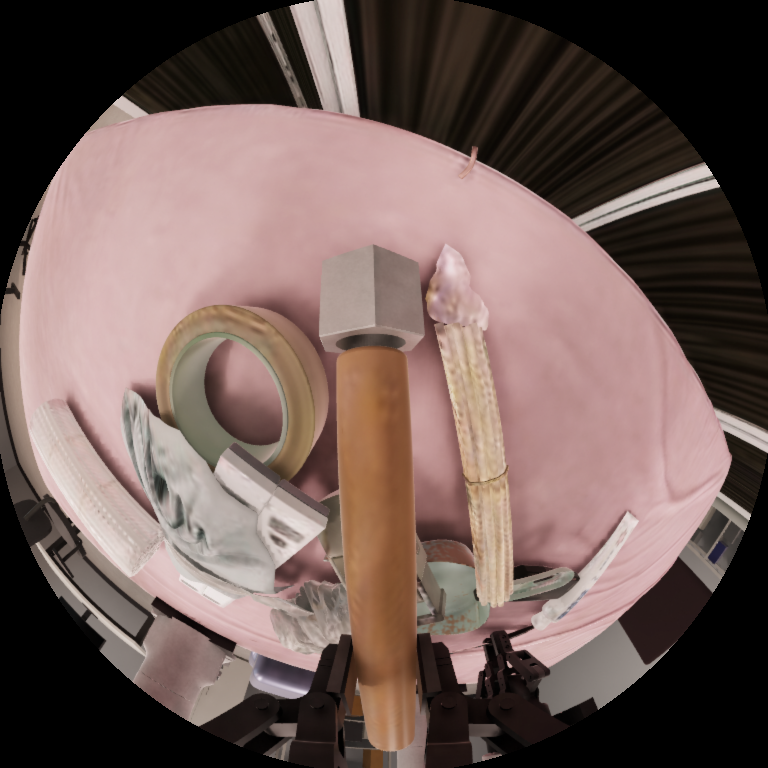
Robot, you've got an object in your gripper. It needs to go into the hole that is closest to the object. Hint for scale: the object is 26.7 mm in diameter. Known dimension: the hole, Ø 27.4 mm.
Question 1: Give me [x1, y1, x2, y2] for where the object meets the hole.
[140, 170, 530, 560]
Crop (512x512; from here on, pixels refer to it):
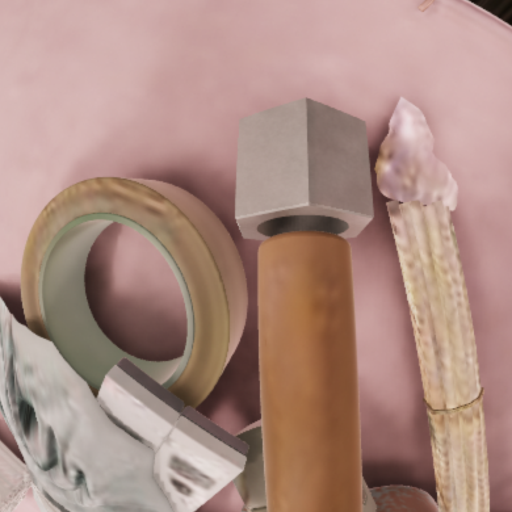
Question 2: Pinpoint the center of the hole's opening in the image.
(302, 228)
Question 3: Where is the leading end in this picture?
(304, 245)
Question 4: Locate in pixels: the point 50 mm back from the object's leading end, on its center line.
(310, 422)
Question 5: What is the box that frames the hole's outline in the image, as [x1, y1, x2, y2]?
[256, 214, 348, 239]
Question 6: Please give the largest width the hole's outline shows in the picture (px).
92 px
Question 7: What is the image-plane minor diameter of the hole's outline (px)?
24 px
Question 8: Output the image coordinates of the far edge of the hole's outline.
(303, 239)
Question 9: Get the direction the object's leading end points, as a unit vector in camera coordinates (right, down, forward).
[-0.04, -0.97, 0.22]
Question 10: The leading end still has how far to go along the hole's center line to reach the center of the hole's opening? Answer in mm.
5.5 mm
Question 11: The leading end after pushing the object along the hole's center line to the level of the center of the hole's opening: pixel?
(304, 226)
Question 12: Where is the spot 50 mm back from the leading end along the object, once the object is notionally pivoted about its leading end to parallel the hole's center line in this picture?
(310, 418)
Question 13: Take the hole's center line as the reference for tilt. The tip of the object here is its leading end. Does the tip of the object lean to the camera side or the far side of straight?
It leans to the far side, by 6.0°.
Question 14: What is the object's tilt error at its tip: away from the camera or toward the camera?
The tip is off by 6.0° away from the camera.
